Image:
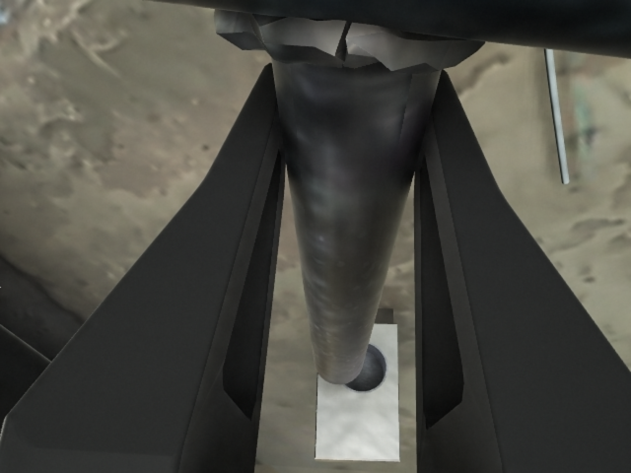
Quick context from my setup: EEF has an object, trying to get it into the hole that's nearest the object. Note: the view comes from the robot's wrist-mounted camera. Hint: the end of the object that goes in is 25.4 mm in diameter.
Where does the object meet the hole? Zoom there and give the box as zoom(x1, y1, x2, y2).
zoom(260, 280, 430, 450)
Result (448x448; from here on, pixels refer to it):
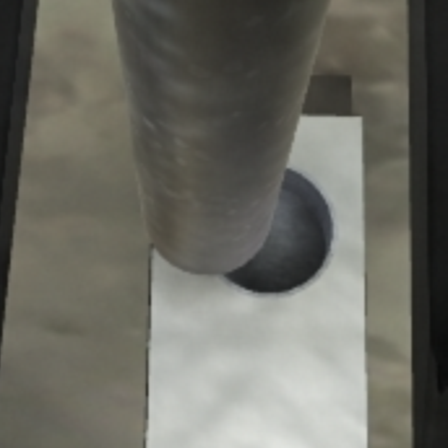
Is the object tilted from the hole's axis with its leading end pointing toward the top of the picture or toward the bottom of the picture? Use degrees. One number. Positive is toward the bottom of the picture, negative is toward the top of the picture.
-1
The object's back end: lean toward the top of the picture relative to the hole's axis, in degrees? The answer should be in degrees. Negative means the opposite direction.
-1
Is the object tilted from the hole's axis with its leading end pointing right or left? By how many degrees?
0°
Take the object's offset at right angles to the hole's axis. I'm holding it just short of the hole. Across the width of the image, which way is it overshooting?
To the left.
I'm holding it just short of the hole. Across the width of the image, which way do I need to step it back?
To the right.
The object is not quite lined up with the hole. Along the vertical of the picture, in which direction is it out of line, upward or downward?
Upward
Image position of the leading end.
(207, 210)
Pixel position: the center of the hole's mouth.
(267, 228)
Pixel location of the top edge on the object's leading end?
(206, 146)
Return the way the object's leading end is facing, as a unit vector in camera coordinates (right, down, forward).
[0.02, 0.36, 0.93]
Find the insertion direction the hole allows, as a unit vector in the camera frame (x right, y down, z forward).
[0.02, 0.37, 0.93]
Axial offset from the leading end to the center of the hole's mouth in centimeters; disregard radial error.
Can't tell exactly when looking along the axis: roughly 0.20 to 3.80 cm. A side view would help.
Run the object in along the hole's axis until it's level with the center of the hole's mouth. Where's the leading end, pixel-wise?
(206, 223)
